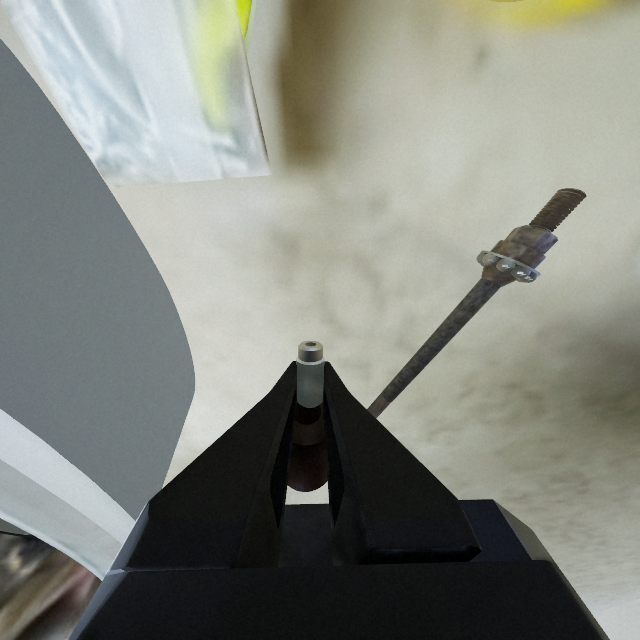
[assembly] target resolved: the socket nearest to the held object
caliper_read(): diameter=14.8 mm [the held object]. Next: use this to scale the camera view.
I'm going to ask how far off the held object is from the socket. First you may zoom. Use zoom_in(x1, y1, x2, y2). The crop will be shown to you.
zoom_in(250, 310, 380, 440)
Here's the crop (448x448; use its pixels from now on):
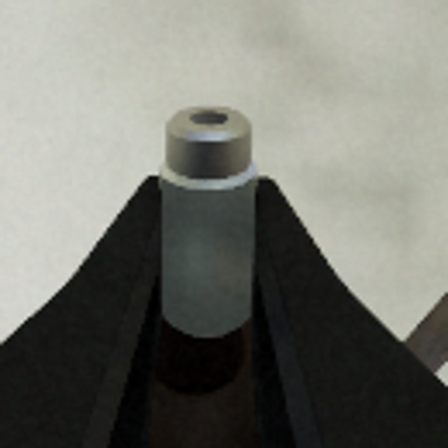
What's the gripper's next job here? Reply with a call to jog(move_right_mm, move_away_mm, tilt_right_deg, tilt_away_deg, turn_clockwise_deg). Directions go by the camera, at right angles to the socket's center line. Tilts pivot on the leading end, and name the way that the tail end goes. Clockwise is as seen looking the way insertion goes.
jog(-1.7, 0.4, 0, -13, 0)
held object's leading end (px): (207, 315)
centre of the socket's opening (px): (196, 348)
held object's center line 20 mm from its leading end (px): (208, 203)
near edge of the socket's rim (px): (195, 395)
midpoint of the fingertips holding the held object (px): (209, 204)
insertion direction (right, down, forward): [-0.03, 0.90, 0.44]
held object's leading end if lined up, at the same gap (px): (196, 313)
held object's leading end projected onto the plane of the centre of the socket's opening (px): (206, 350)
